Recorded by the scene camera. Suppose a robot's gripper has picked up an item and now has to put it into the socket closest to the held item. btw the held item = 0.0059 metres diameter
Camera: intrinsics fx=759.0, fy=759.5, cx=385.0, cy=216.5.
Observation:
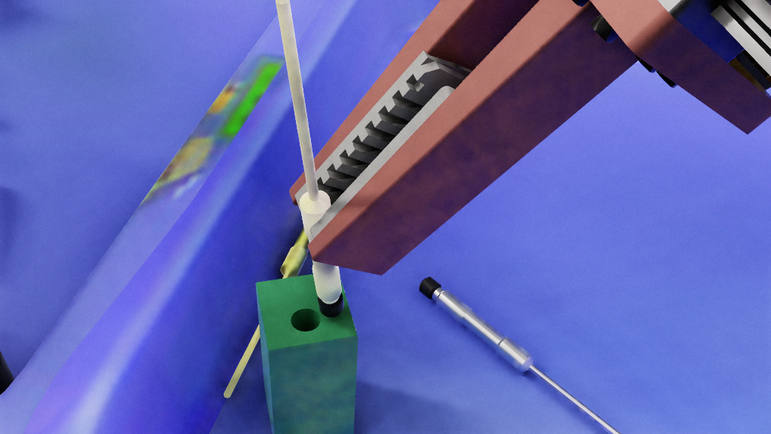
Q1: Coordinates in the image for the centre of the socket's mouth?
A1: (305, 319)
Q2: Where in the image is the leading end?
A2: (331, 307)
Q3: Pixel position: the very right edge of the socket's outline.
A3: (320, 319)
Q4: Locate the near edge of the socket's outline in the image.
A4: (305, 331)
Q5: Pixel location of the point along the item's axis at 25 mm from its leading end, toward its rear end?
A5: (322, 249)
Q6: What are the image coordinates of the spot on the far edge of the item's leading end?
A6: (331, 297)
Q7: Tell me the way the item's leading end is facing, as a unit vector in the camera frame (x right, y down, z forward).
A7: [0.02, 0.59, 0.81]
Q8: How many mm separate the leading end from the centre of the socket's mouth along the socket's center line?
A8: 1.1 mm
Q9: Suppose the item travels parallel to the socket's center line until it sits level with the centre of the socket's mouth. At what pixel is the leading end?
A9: (331, 310)
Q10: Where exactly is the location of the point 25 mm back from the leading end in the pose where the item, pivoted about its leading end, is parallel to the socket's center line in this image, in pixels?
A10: (332, 230)
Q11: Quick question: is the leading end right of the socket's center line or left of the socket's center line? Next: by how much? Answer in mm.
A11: 6.2 mm right
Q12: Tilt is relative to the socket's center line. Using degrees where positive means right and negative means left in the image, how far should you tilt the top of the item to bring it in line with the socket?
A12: 5°
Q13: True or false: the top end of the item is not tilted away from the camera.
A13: True
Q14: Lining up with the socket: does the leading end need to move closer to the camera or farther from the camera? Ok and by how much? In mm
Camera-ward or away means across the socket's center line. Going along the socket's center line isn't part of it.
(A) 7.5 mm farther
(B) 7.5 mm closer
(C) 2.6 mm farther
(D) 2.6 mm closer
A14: D
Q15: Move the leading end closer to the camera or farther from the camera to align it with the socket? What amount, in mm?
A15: 2.6 mm closer
